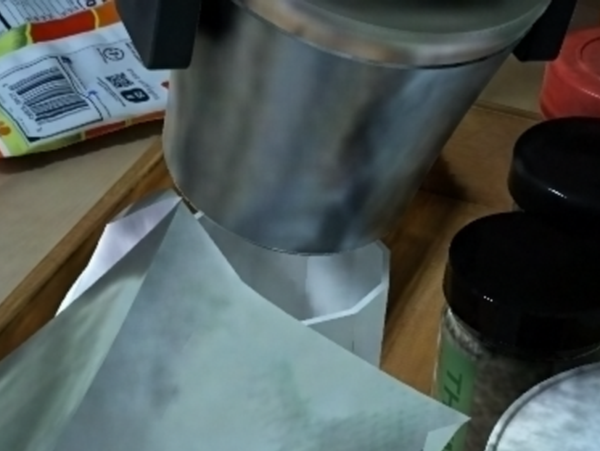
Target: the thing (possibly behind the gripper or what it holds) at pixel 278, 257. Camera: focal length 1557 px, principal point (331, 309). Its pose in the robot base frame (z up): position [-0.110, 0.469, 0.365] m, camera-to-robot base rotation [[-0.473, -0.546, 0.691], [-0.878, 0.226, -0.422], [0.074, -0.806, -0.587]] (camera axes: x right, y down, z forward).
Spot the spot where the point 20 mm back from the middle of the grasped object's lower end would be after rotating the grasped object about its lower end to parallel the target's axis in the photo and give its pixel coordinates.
(293, 68)
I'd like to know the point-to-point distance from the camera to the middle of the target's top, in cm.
29.1 cm
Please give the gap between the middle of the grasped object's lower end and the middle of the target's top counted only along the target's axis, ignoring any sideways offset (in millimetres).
11.6
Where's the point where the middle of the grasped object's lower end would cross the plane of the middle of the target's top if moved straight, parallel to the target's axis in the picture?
(284, 214)
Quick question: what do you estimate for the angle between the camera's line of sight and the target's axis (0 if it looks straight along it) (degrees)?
56
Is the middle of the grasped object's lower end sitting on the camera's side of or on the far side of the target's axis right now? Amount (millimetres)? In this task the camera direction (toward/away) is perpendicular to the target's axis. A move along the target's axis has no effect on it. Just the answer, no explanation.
15.1 mm to the far side
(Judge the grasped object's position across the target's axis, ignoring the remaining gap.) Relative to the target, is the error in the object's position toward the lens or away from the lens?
Away from the lens
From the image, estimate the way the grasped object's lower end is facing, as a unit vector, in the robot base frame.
[0.27, 0.07, -0.96]
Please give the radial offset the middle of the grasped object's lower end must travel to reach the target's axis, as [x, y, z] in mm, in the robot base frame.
[-13.0, 7.8, 0.0]
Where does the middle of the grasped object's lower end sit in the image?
(287, 162)
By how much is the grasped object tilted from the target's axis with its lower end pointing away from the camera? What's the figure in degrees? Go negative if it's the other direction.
12
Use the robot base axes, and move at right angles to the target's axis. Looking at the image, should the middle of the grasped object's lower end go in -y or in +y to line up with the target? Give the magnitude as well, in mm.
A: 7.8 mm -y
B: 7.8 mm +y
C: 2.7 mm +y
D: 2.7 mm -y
B
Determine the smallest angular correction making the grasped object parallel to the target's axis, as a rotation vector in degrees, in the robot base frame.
[-4, 16, 0]
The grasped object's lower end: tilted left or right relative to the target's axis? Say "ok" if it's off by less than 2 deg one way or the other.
Left
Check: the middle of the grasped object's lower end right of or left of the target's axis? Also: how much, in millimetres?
0.6 mm right
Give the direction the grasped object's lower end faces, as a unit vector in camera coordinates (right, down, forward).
[-0.26, 0.64, 0.72]
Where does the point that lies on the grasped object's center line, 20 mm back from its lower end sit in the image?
(314, 84)
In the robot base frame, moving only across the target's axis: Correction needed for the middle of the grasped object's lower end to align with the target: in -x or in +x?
-x
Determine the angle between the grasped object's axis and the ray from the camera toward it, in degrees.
48
